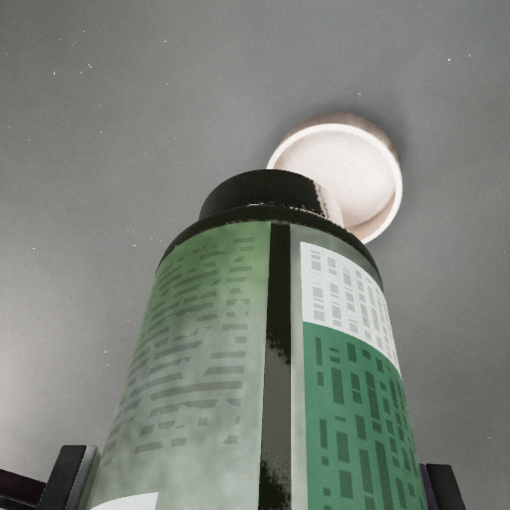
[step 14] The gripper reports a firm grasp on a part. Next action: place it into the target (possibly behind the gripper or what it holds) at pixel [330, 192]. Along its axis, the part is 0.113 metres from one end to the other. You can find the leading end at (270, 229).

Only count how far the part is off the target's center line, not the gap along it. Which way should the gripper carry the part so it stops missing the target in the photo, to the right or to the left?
It should carry it to the right.

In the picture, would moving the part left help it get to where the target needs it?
No

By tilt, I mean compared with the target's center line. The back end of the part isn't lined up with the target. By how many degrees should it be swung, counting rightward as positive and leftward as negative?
-11°

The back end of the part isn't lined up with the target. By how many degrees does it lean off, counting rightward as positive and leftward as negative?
+11°

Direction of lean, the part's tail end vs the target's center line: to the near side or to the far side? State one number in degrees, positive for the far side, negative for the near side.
10

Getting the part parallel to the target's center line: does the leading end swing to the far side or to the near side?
Far side

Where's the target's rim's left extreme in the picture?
(269, 175)

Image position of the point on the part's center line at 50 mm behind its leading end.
(264, 360)

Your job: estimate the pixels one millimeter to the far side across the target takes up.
2.4

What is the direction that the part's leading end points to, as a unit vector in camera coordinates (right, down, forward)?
[0.06, -0.71, 0.70]

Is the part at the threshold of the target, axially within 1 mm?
No

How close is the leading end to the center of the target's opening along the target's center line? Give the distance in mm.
33.3 mm

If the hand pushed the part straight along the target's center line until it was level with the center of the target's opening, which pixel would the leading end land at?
(286, 188)

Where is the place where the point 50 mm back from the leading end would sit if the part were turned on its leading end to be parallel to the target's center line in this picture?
(230, 330)

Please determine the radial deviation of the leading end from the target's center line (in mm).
17.4 mm

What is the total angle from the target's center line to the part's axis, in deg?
15°
